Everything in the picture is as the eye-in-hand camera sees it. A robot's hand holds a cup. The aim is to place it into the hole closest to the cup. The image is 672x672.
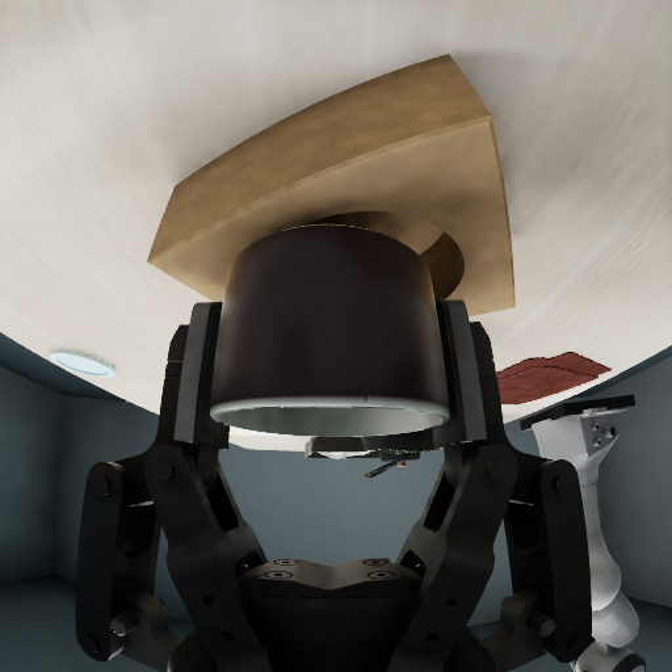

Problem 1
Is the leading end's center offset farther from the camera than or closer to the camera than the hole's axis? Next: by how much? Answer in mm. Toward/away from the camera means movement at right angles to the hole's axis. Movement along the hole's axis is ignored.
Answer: 3.2 mm closer
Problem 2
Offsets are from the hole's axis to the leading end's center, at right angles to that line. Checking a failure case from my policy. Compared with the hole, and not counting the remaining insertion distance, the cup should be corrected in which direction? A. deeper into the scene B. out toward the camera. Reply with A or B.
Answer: A
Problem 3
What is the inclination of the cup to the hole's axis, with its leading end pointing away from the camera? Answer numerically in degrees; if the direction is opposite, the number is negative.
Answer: -2
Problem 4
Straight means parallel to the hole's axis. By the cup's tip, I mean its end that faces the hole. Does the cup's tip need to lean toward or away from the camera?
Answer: It needs to lean away from the camera.
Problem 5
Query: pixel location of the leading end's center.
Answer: (329, 283)
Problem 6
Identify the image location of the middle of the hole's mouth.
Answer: (366, 280)
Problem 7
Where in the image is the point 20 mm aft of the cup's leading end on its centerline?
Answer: (328, 349)
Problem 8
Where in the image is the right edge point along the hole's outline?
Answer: (461, 280)
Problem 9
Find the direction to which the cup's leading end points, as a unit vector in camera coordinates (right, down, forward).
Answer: [0.00, -0.93, 0.37]
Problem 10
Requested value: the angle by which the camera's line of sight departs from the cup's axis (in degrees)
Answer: 59
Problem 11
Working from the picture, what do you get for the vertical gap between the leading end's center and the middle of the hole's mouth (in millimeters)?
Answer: 2.9
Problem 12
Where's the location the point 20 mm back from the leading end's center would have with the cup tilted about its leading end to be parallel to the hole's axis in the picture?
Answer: (328, 348)
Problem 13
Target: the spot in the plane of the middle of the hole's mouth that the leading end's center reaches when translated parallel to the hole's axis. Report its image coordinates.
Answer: (329, 275)
